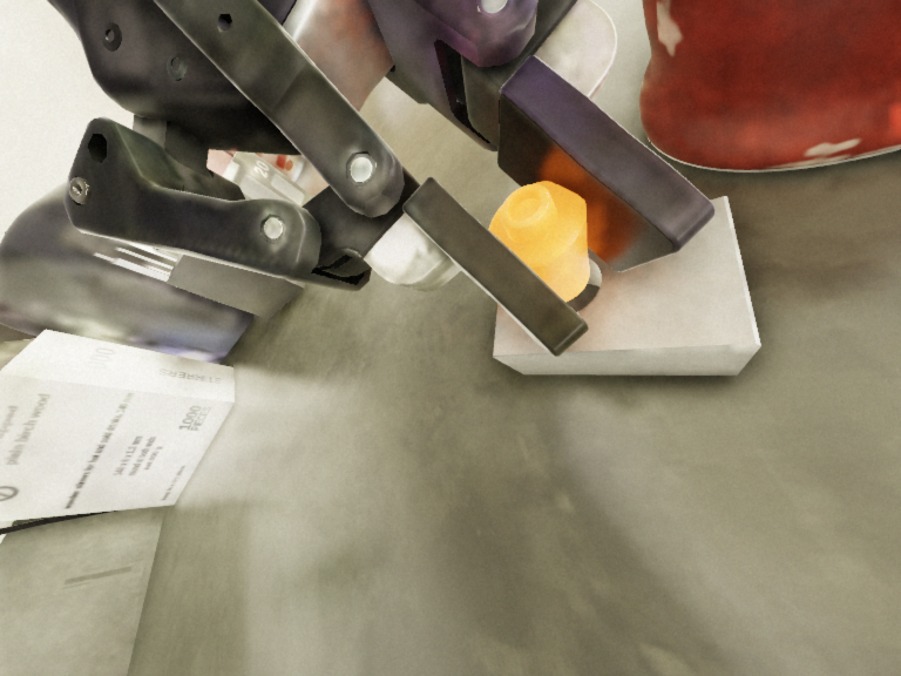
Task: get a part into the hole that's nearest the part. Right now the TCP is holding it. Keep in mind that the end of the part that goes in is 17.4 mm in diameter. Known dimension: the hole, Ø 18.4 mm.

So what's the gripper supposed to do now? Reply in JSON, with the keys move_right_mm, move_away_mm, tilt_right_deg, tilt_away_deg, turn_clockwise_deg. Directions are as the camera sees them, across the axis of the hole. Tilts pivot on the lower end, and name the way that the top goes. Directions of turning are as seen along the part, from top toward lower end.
{"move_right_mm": 0.2, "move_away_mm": -0.2, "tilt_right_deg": -3, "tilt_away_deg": 7, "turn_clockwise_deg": 0}

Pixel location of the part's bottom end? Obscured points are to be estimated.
(556, 276)

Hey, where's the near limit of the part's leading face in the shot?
(570, 300)

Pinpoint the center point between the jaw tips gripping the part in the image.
(609, 296)

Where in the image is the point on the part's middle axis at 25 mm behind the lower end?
(528, 216)

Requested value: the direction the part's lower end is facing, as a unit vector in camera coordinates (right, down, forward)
[0.53, 0.24, 0.81]

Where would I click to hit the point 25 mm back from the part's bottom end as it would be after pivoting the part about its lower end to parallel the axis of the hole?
(515, 211)
